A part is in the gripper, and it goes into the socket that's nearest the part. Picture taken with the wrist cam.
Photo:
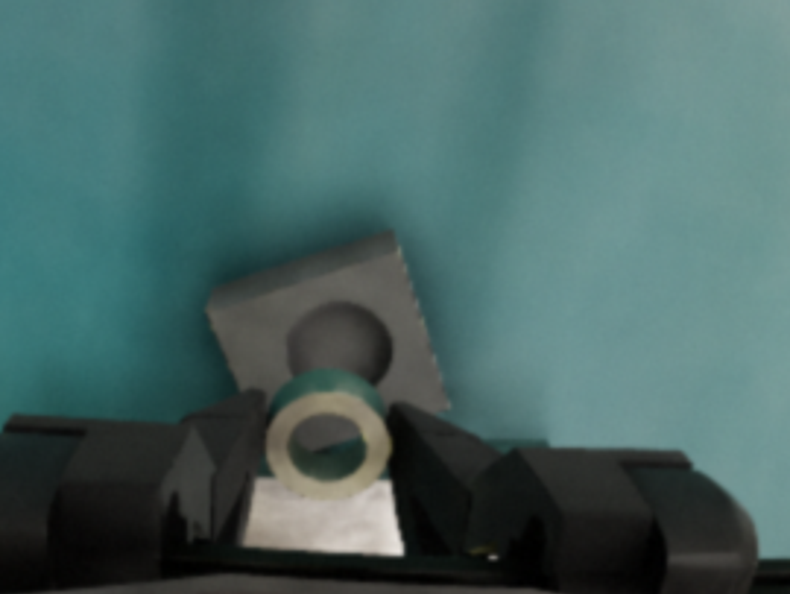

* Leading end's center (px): (327, 422)
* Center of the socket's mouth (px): (338, 352)
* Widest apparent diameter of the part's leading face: 121 px
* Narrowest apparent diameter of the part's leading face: 105 px
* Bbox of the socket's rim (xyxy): [285, 302, 392, 399]
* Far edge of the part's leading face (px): (328, 474)
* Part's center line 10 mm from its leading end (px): (327, 447)
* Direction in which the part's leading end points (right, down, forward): [-0.04, -0.42, 0.90]
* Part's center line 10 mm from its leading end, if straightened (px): (327, 447)
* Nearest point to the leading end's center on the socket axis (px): (342, 447)
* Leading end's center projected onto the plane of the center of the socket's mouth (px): (326, 331)

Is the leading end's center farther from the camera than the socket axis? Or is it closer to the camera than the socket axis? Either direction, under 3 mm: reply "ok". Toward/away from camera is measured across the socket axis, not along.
Closer

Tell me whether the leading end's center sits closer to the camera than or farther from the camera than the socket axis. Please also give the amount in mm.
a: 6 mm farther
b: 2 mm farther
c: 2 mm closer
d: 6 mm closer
d
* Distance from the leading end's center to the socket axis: 7 mm
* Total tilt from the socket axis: 1°
